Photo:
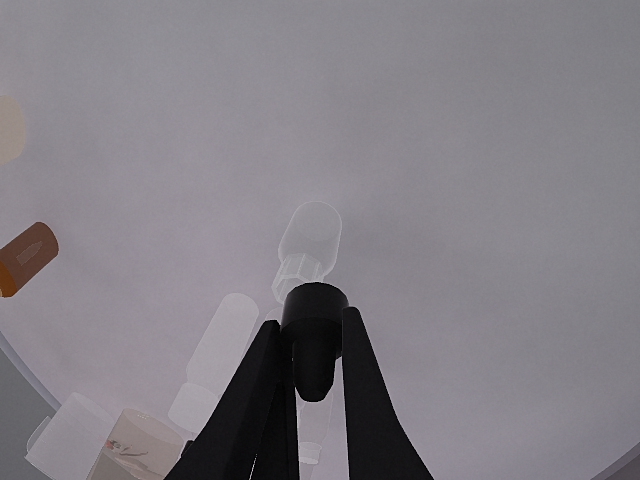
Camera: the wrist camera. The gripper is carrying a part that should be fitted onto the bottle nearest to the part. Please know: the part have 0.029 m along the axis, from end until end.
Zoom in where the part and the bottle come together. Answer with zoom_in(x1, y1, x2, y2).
zoom_in(220, 250, 400, 430)
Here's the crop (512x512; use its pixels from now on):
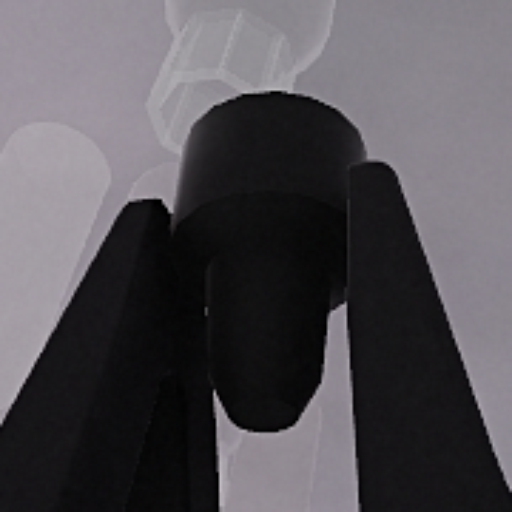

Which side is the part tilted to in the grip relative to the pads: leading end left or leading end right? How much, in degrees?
0 degrees

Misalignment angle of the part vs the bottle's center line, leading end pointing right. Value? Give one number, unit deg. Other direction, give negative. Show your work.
Leading end at (274, 161)
20 mm back along its center line: (264, 324)
If it were straight, that would be at (239, 320)
The difference has a component of 24.8 px right
At about 11.99 px/mm, that's 24.8 / 11.99 = 2.1 mm
Its tail end leans asin(2.1 / 20) = 6° that way, so its leading end points left
Final answer: -6

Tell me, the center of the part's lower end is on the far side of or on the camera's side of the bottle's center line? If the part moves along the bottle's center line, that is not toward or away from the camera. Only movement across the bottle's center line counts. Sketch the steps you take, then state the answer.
Leading end at (274, 161), bottle at (212, 122)
Gap along the axis ≈ 2.6 mm
Pushed straight on, it lands at (278, 144)
Its miss has a component of 4.4 px away from the camera
Scale that way ≈ 7.24 px/mm
Offset = 4.4 / 7.24 = 0.6 mm
Final answer: far side
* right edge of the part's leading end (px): (364, 177)
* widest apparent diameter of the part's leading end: 184 px
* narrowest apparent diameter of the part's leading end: 131 px
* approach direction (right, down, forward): [0.14, -0.51, 0.85]
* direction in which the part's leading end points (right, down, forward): [0.04, -0.53, 0.85]
